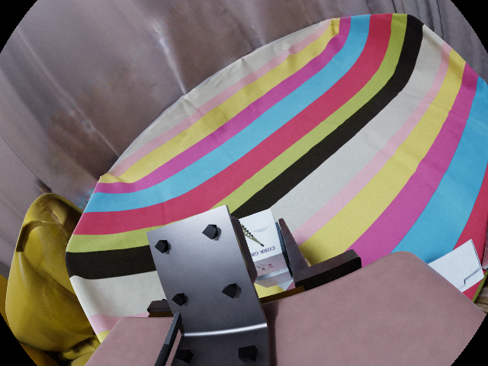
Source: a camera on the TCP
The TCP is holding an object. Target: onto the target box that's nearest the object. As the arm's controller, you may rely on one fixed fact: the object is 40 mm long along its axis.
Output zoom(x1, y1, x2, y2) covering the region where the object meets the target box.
zoom(230, 210, 340, 320)
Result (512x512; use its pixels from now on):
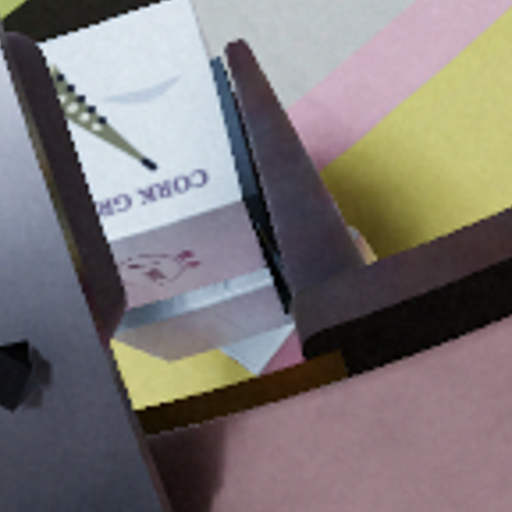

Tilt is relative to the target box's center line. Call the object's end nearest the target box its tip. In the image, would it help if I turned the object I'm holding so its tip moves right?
Yes

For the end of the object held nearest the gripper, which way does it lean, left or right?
right

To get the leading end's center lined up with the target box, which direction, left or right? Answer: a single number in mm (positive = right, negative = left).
0.4

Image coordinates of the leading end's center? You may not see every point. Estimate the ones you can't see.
[161, 203]

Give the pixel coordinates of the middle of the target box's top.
[172, 208]

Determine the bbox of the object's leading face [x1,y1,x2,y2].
[53, 90, 284, 321]

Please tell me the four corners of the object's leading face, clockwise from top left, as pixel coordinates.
[53, 148], [230, 90], [284, 262], [85, 321]

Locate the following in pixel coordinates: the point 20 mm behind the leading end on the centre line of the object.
[134, 167]

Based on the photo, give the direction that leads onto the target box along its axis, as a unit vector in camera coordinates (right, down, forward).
[0.47, 0.61, 0.64]

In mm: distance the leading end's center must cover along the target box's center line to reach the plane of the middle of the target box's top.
5.2 mm

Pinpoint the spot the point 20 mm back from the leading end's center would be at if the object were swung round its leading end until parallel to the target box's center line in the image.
[118, 168]

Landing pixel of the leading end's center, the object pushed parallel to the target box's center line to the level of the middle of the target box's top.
[171, 212]
